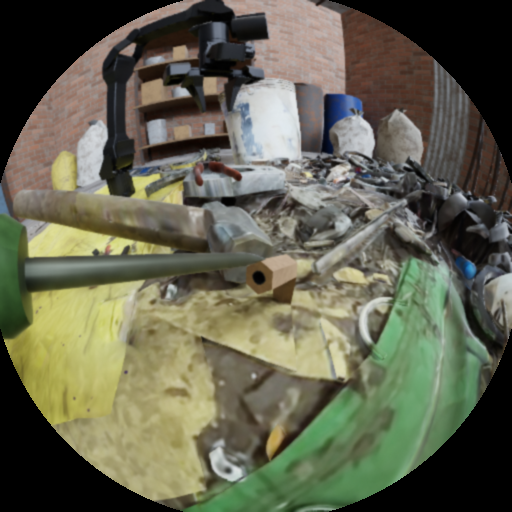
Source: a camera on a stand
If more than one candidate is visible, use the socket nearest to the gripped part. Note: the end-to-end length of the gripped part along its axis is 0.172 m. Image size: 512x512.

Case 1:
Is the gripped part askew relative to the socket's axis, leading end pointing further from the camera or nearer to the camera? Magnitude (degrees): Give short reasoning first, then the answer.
Leading end at (261, 258)
50 mm back along its center line: (146, 266)
If it were straight, that would be at (136, 281)
The difference has a component of 11.5 px nearer to the camera
At about 1.67 px/mm, that's 11.5 / 1.67 = 6.9 mm
Its back end leans asin(6.9 / 50) = 8° that way, so its leading end points further from the camera
Final answer: 8° further

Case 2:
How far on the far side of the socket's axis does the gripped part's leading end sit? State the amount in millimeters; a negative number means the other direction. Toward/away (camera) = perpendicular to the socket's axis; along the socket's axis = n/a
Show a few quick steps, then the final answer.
Leading end at (261, 258), socket at (258, 277)
Gap along the axis ≈ 6.1 mm
Pushed straight in, it lands at (268, 256)
Its miss has a component of 15.2 px nearer to the camera
Scale that way ≈ 1.89 px/mm
Offset = 15.2 / 1.89 = 8.0 mm
Final answer: -8.0

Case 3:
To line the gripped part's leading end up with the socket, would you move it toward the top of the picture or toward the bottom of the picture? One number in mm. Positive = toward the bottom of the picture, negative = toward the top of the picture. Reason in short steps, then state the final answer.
Leading end at (261, 258), socket at (258, 277)
Gap along the axis ≈ 6.1 mm
Pushed straight in, it lands at (268, 256)
Its miss has a component of 17.8 px toward the top of the picture
Scale that way ≈ 2.24 px/mm
Offset = 17.8 / 2.24 = 7.9 mm
Final answer: +7.9

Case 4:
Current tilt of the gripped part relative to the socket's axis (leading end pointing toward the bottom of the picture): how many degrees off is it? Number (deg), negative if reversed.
+2
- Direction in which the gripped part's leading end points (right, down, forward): [0.45, -0.02, 0.89]
